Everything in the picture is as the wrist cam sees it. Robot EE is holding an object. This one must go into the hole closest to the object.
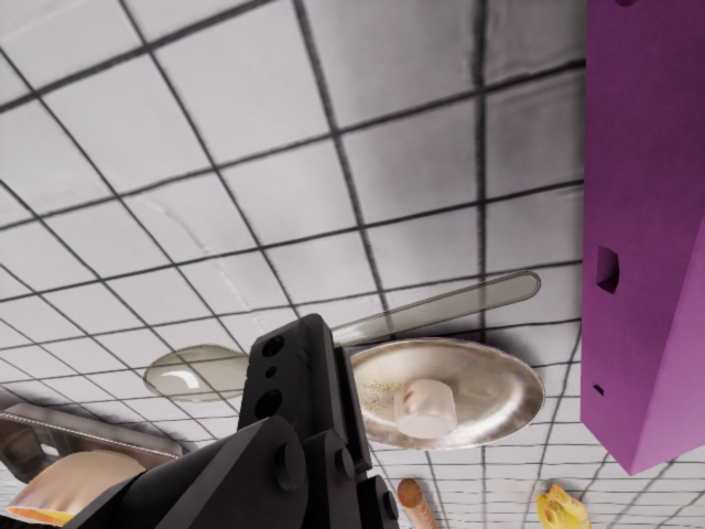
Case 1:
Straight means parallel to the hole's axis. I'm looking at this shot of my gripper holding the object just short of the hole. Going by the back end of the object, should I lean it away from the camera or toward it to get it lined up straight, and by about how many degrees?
Toward the camera, 9°

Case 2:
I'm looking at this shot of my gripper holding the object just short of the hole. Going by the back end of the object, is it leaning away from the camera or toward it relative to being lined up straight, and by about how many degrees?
Away from the camera, 9°

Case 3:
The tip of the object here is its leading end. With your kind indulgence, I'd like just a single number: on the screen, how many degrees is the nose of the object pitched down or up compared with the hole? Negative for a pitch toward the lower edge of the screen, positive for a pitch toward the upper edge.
-11°

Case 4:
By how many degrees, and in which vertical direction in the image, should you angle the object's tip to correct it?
11° up

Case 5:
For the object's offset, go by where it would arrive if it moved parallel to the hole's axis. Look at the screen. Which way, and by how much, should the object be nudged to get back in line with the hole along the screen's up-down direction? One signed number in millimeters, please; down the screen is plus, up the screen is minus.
+5 mm

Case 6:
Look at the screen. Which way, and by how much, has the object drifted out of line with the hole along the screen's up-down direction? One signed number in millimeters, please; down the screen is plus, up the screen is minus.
-5 mm
